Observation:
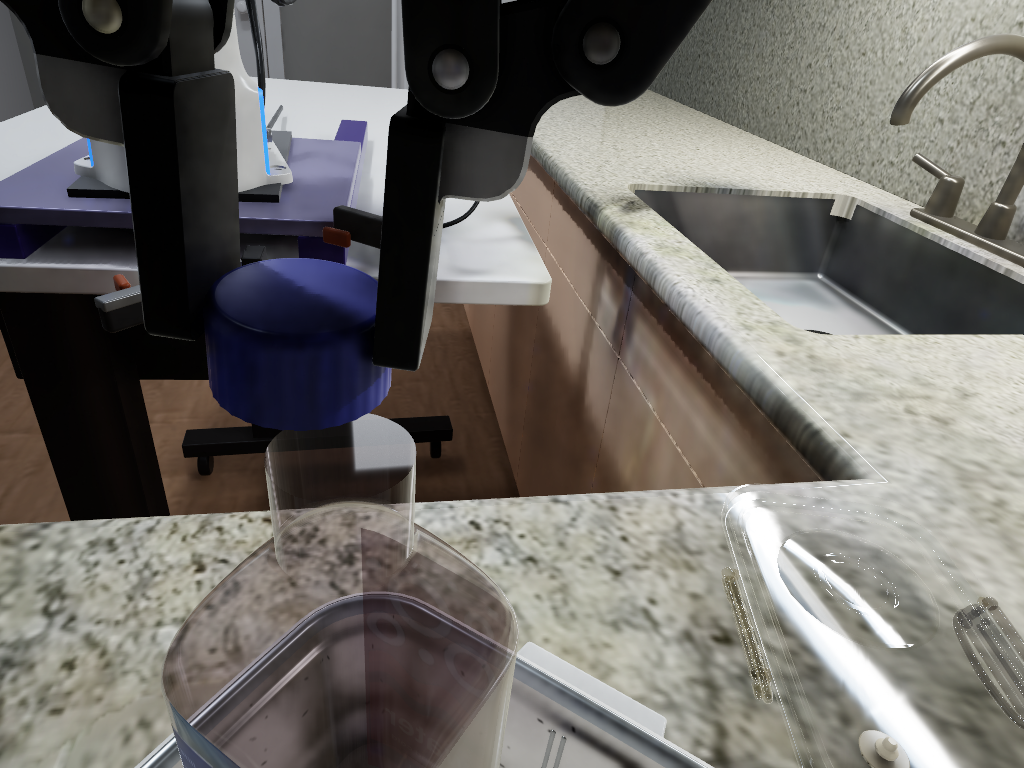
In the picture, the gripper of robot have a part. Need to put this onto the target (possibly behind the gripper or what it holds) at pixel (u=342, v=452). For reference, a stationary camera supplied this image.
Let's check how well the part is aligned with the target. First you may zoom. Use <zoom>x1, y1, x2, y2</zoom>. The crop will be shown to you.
<zoom>150, 250, 510, 610</zoom>
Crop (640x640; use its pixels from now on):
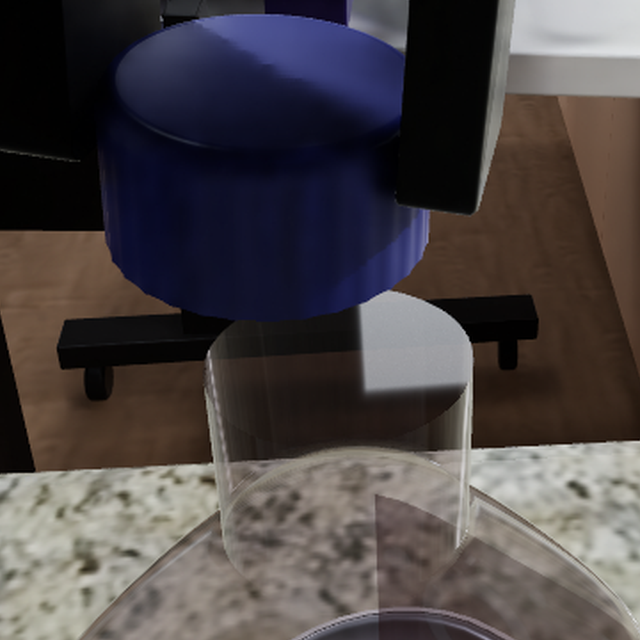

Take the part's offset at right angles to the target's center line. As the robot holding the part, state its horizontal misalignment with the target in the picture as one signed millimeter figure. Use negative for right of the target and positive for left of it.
+6 mm

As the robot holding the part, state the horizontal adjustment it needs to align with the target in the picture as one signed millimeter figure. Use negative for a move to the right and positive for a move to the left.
-6 mm

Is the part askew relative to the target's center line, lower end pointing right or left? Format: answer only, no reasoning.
Left

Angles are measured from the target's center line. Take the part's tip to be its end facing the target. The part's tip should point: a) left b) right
b

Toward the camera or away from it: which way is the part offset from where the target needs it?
Away

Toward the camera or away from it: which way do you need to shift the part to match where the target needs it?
Toward

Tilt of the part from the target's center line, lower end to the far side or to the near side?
Far side

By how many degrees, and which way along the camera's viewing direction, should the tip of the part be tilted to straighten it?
4° toward the camera

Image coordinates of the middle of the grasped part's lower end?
(273, 225)

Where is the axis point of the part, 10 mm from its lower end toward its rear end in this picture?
(271, 139)

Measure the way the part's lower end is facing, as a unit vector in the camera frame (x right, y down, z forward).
[-0.15, 0.82, 0.56]

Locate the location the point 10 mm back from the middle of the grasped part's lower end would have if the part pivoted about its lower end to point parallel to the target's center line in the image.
(266, 136)

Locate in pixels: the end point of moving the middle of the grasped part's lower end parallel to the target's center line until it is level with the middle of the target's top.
(278, 295)
